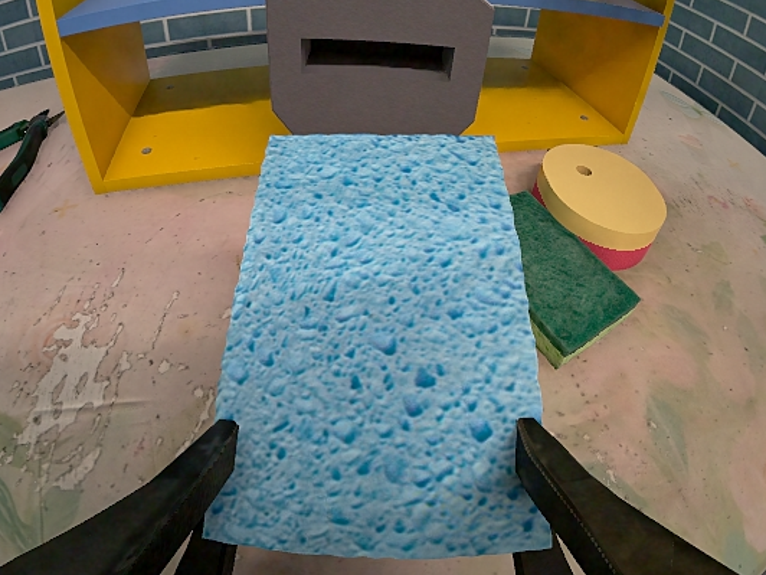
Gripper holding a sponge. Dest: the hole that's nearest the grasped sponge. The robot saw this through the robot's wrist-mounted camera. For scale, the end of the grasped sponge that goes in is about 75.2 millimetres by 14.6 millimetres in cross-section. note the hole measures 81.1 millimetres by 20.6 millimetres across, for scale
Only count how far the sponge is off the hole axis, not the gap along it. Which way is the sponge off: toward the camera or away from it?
Toward the camera, 4.3 mm.
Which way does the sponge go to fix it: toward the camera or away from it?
Away from the camera, 4.3 mm.
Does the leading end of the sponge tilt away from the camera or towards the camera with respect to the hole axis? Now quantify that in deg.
towards, 13°
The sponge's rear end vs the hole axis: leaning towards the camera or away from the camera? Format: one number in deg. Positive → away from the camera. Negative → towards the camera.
13
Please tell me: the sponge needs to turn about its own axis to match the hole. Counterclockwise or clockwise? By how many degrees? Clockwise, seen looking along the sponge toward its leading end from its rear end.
clockwise, 4°
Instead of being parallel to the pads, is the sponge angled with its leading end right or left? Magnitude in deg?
right, 1°
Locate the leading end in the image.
(381, 147)
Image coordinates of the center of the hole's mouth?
(377, 59)
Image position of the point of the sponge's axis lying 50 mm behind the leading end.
(380, 281)
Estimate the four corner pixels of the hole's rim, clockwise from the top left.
(300, 38), (455, 47), (449, 82), (301, 73)
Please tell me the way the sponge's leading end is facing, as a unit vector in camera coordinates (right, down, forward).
[0.03, -0.79, 0.62]
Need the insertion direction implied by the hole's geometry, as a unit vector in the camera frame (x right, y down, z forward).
[0.03, -0.63, 0.77]
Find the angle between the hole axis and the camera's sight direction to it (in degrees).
21°
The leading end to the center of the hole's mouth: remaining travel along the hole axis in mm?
94.3 mm
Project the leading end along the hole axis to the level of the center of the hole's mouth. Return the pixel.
(380, 51)
